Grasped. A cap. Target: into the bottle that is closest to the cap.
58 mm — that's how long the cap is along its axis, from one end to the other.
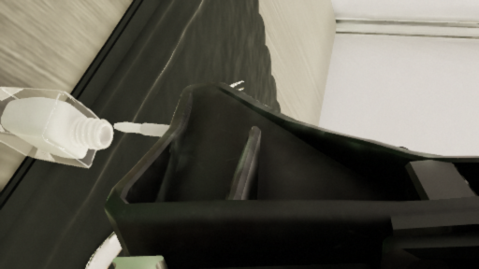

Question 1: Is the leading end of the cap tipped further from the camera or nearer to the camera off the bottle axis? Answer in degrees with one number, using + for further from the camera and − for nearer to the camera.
0.3
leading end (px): (115,126)
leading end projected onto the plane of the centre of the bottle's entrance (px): (103,124)
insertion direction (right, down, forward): [-0.93, -0.11, 0.35]
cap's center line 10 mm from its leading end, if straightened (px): (139,128)
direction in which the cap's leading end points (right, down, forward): [-0.93, -0.09, 0.35]
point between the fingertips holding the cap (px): (244,124)
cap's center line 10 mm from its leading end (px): (139,128)

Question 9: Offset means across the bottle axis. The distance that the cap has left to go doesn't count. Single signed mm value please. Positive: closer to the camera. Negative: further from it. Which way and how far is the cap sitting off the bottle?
2.0

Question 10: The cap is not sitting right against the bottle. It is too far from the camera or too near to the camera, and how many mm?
Too near to the camera, by 2.0 mm.
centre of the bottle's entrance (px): (105,135)
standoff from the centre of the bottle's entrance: 5.2 mm
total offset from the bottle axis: 4.3 mm
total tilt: 1.1 degrees
